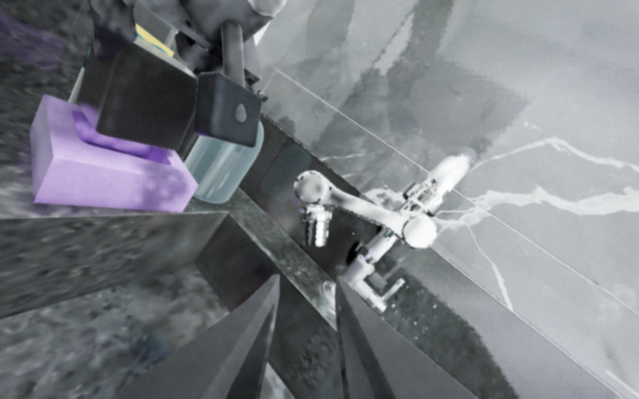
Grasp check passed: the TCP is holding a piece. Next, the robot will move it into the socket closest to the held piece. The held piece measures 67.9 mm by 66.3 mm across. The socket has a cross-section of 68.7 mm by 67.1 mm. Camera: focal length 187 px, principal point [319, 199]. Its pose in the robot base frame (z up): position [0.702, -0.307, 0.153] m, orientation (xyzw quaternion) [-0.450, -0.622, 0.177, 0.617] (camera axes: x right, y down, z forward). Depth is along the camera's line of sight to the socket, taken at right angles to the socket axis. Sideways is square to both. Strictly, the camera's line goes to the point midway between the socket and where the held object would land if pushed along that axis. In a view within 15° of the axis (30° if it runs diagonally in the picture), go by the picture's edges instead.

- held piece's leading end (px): [132, 128]
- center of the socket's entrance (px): [126, 140]
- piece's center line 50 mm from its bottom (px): [147, 86]
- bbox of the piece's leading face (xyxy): [74, 99, 180, 151]
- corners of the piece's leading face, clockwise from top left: [74, 99], [156, 124], [180, 151], [97, 134]
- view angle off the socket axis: 68°
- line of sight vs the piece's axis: 68°
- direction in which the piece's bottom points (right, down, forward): [-0.57, 0.78, 0.26]
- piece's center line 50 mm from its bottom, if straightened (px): [153, 88]
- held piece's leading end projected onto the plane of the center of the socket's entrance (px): [128, 136]
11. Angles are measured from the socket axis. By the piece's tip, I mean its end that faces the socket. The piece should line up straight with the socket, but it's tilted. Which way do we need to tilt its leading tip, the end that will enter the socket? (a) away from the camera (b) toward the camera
b
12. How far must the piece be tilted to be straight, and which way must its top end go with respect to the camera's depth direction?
2 degrees, top end away from the camera
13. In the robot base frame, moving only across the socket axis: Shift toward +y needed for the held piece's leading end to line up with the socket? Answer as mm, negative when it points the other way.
+5.5
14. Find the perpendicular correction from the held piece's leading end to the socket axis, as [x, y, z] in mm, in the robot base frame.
[11.1, 5.5, 0.0]
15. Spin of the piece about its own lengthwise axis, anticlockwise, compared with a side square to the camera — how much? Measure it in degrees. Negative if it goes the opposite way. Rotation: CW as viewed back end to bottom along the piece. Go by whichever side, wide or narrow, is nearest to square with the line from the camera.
+22
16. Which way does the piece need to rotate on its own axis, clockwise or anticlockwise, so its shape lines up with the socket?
clockwise
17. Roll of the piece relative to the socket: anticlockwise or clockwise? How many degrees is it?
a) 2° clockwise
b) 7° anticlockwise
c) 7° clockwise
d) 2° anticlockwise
b
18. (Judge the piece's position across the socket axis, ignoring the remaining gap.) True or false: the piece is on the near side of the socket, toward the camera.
False
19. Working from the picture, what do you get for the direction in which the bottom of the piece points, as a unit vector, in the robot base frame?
[-0.07, 0.05, -1.00]
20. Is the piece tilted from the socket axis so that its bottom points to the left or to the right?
right
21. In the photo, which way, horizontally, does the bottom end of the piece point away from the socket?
Right
